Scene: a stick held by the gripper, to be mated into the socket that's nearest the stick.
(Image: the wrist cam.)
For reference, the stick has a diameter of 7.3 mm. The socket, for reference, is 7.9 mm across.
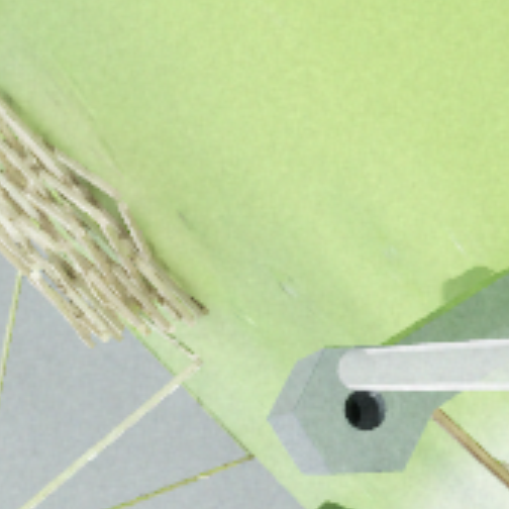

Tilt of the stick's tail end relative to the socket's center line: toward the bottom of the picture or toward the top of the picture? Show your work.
Leading end at (357, 369)
50 mm back along its center line: (475, 365)
If it were straight, that would be at (419, 347)
The difference has a component of 16.3 px toward the bottom of the picture
At about 6.68 px/mm, that's 16.3 / 6.68 = 2.4 mm
Its tail end leans asin(2.4 / 50) = 3° that way, so its leading end points toward the top of the picture
Answer: Down
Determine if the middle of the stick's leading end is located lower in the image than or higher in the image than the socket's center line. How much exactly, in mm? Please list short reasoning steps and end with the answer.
Leading end at (357, 369), socket at (365, 409)
Gap along the axis ≈ 4.1 mm
Pushed straight in, it lands at (353, 370)
Its miss has a component of 38.1 px toward the top of the picture
Scale that way ≈ 5.45 px/mm
Offset = 38.1 / 5.45 = 7.0 mm
Answer: 7.0 mm higher
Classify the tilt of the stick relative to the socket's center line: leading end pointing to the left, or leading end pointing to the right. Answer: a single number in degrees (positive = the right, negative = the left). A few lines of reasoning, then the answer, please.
Leading end at (357, 369)
50 mm back along its center line: (475, 365)
If it were straight, that would be at (419, 347)
The difference has a component of 58.1 px to the right
At about 6.49 px/mm, that's 58.1 / 6.49 = 9.0 mm
Its tail end leans asin(9.0 / 50) = 10° that way, so its leading end points to the left
Answer: -10
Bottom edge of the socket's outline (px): (365, 430)
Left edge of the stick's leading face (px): (337, 369)
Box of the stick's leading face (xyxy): [337, 348, 376, 389]
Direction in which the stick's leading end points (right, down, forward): [-0.41, -0.03, 0.91]
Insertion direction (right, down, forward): [-0.24, 0.02, 0.97]
